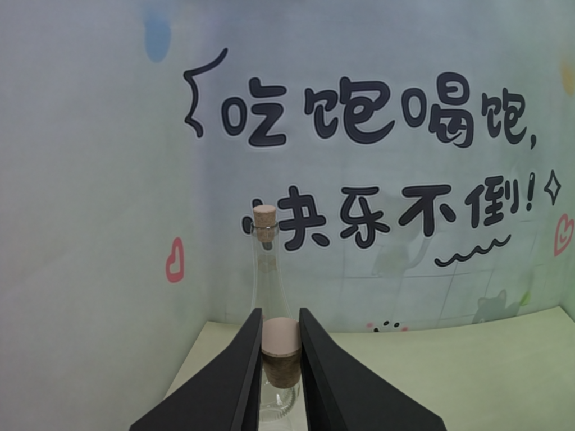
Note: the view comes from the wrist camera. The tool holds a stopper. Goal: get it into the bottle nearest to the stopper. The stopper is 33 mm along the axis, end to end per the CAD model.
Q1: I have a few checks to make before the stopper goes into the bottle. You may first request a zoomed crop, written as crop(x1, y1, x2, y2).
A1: crop(190, 281, 340, 431)
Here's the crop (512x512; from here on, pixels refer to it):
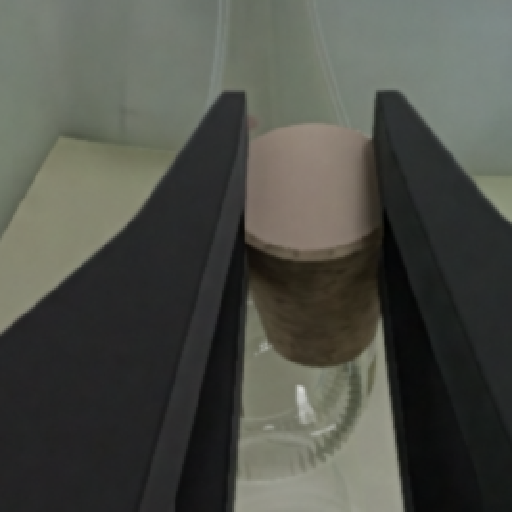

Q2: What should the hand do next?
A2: Tilt the stopper's rear end 3 deg away from the camera, pivoting on its bottom. Move the stopper 10.4 mm left and 3.9 mm towards the camera. Then push it straight in.
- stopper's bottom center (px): (320, 323)
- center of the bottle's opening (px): (251, 354)
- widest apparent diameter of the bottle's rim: 153 px
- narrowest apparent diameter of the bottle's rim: 119 px
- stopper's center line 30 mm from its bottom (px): (312, 200)
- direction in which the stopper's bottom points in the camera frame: [0.02, 0.92, 0.38]
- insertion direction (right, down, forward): [0.02, 0.94, 0.33]
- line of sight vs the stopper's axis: 32 deg
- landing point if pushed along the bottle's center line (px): (321, 328)
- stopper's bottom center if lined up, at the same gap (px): (251, 349)
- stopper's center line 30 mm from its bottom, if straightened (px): (314, 191)
